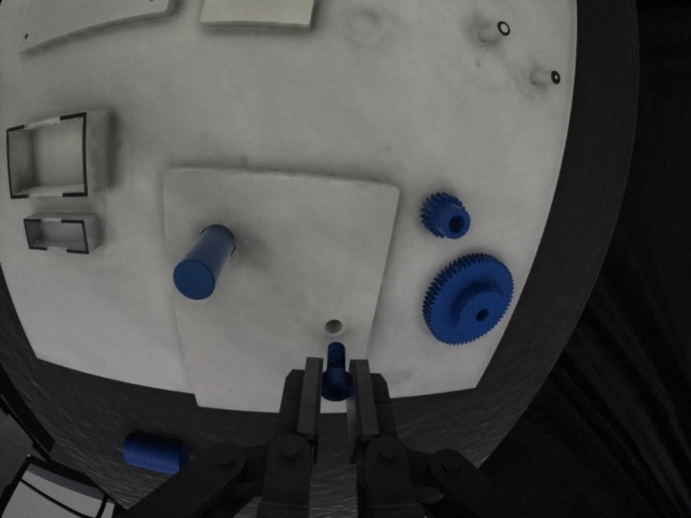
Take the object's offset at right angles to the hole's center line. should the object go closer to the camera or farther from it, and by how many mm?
farther from the camera, 5.0 mm

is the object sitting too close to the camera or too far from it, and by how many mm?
too close to the camera, 5.0 mm

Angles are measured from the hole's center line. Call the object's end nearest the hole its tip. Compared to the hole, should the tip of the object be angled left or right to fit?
Left.
